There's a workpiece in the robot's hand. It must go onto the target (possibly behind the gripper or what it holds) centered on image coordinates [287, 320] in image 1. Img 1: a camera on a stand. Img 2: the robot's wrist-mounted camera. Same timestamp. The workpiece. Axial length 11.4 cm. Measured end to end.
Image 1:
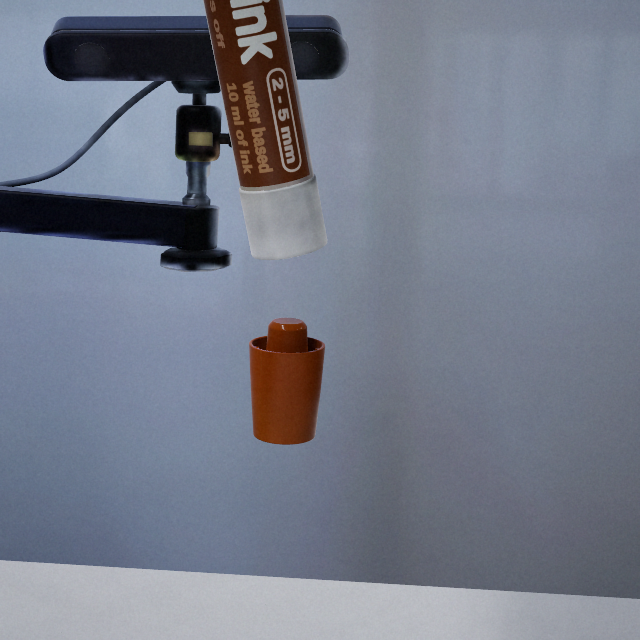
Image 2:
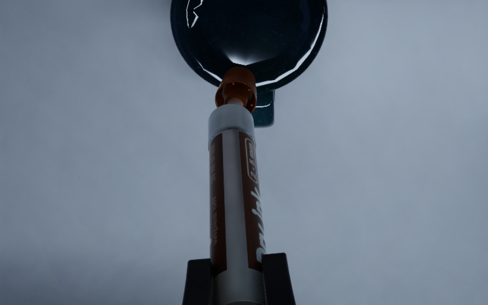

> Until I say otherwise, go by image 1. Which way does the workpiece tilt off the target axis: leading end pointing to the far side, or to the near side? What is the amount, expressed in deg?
Far side, 5°

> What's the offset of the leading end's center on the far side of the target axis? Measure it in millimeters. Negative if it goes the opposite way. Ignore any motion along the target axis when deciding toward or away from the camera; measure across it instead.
+0.3

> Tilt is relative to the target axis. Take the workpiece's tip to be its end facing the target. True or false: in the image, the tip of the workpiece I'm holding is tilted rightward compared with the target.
True
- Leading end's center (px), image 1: (289, 248)
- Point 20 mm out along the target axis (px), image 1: (290, 236)
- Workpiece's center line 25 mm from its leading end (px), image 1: (269, 143)
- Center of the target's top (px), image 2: (234, 105)
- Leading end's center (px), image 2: (230, 122)
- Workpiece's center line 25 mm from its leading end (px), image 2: (232, 162)
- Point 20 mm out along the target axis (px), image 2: (231, 125)
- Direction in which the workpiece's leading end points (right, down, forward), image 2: [-0.05, -0.62, 0.78]
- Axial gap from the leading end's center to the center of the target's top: 17.1 mm
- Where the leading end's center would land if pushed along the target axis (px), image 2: (234, 105)
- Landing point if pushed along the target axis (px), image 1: (287, 320)
